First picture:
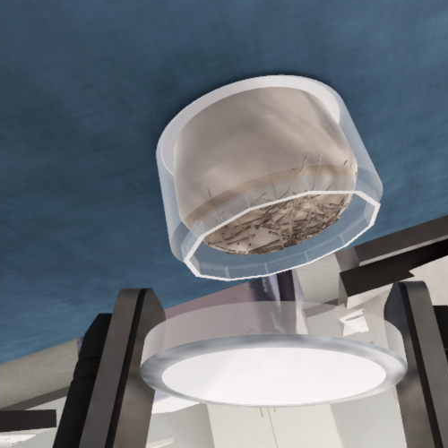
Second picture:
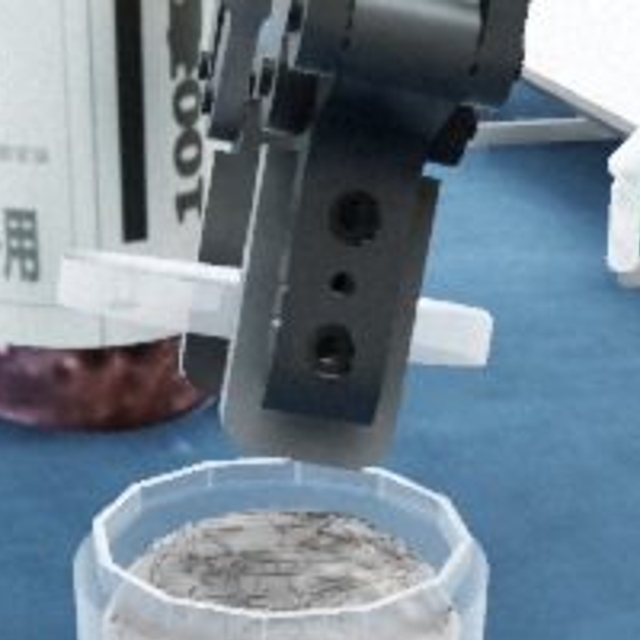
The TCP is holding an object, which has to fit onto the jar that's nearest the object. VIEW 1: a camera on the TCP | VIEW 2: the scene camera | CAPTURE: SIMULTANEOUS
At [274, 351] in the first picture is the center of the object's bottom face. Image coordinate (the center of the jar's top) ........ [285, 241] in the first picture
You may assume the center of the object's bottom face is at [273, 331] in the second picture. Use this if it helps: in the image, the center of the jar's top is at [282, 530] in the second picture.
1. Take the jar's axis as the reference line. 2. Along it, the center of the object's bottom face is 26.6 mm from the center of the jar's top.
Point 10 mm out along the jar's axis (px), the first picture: [295, 275]
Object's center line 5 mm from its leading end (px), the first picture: [274, 372]
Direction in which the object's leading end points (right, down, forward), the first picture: [-0.01, -0.80, 0.60]
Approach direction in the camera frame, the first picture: [-0.27, -0.85, 0.45]
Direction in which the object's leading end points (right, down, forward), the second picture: [-0.15, 0.96, 0.23]
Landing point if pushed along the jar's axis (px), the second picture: [273, 501]
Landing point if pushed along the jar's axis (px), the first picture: [248, 251]
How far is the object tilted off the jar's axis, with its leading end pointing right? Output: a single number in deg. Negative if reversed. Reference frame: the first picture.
14
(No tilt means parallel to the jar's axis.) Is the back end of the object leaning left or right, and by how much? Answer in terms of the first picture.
Left, 14°
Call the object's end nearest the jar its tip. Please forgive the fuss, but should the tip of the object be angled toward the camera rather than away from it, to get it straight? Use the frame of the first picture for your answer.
Yes
